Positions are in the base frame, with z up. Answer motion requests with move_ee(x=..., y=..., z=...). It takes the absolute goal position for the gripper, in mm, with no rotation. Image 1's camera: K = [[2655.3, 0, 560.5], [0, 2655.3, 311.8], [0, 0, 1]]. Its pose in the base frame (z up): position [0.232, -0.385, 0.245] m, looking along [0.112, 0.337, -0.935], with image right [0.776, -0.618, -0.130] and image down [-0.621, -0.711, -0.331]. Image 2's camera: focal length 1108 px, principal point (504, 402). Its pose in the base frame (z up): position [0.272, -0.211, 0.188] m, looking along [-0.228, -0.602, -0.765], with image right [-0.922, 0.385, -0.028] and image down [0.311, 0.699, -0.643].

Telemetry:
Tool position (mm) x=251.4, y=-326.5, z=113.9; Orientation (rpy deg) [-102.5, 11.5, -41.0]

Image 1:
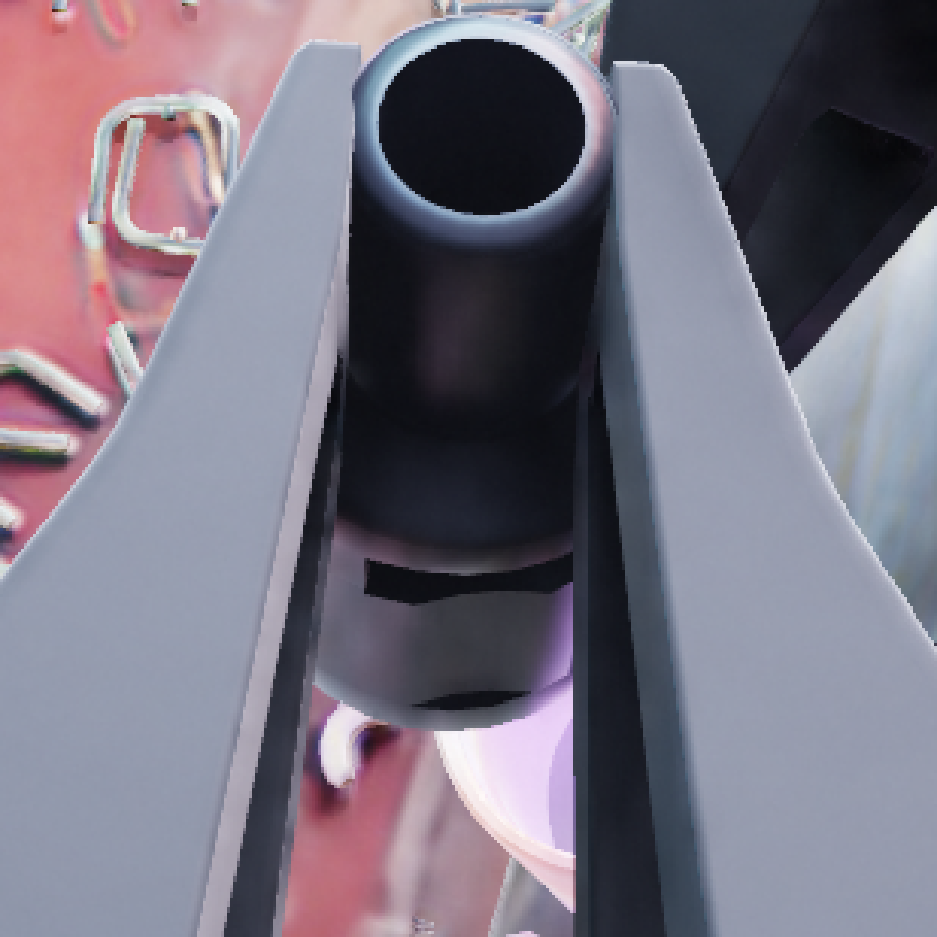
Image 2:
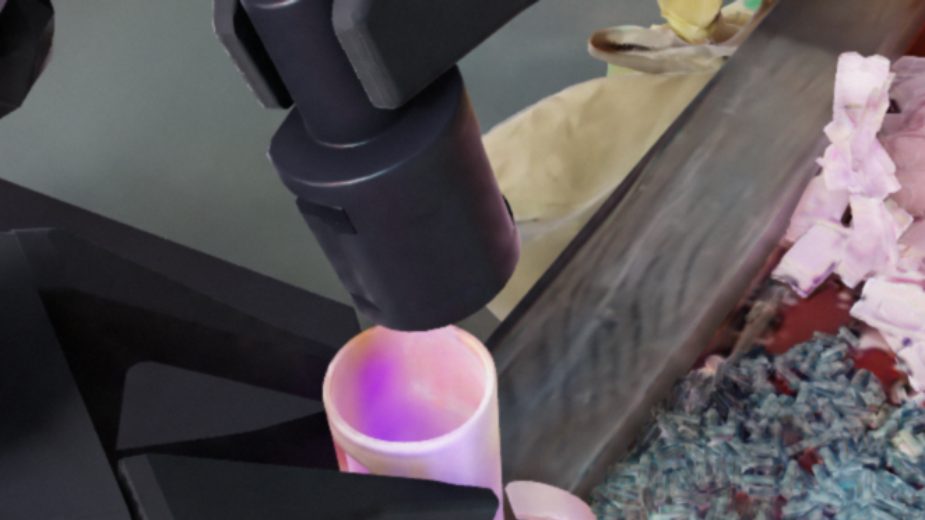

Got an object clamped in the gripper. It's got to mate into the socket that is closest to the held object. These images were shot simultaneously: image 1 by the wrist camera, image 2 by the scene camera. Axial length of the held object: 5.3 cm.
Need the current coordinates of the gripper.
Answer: x=251.4, y=-326.5, z=113.9
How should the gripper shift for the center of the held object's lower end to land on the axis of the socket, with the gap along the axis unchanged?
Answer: move_ee(x=256.1, y=-334.1, z=113.9)
